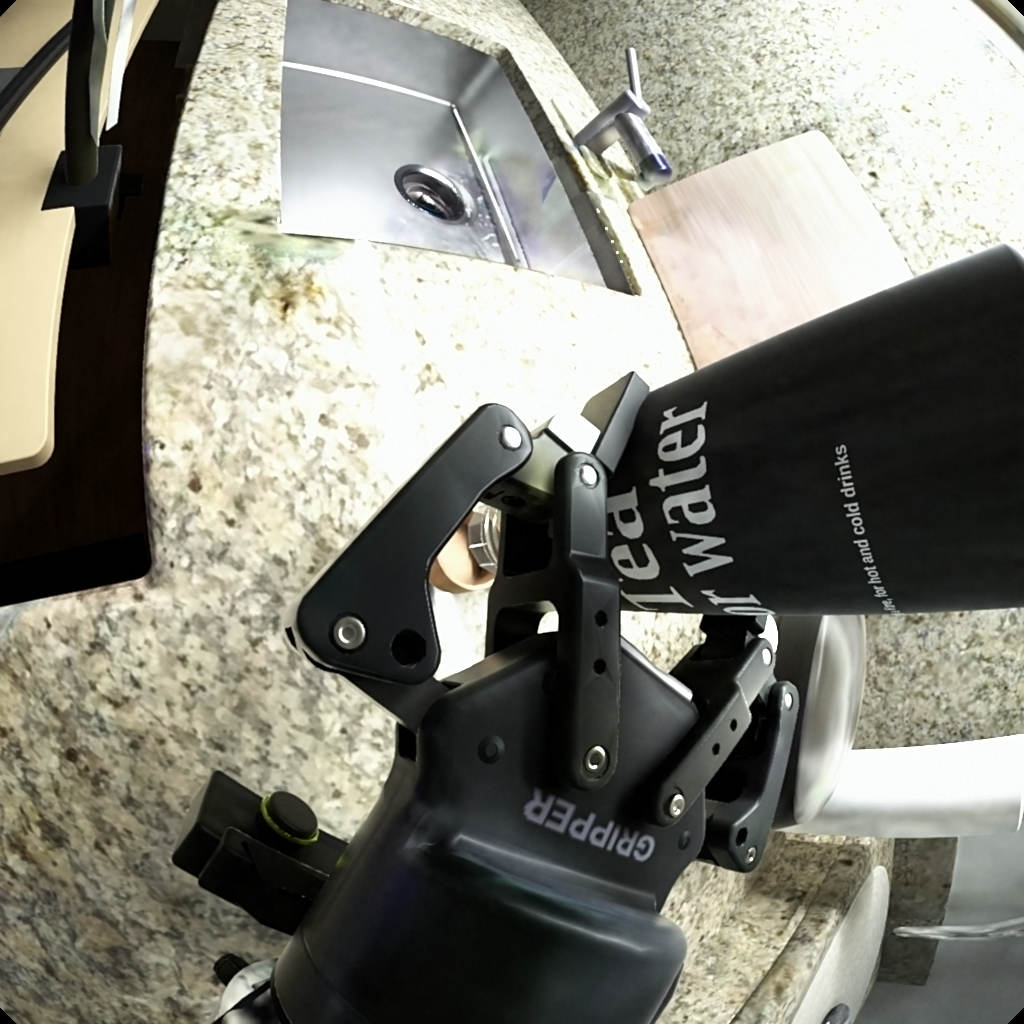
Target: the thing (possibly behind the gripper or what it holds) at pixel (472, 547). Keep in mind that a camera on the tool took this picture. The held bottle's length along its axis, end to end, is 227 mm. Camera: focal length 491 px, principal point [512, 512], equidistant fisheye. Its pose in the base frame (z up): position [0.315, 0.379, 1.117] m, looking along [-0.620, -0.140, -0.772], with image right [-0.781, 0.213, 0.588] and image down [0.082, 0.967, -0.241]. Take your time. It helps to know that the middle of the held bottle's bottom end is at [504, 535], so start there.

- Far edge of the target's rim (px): [502, 537]
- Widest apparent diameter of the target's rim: 77 px
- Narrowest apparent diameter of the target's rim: 63 px
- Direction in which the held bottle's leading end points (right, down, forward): [-0.47, 0.13, 0.87]
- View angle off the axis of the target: 34°
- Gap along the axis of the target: 29.6 mm
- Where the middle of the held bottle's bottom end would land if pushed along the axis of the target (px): [473, 546]
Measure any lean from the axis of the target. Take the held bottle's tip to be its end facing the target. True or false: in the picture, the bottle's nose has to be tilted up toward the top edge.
False
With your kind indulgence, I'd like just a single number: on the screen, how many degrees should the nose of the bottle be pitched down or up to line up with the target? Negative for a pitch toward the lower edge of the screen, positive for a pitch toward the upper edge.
-4°
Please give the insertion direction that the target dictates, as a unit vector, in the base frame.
[0.00, 0.00, -1.00]
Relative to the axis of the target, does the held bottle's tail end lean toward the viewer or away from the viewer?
Toward
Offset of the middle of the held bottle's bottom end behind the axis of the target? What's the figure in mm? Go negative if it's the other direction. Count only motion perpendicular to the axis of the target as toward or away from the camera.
0.7
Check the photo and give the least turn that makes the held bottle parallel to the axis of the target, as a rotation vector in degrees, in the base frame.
[6, -10, 0]
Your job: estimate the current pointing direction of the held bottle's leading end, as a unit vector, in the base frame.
[-0.17, -0.10, -0.98]
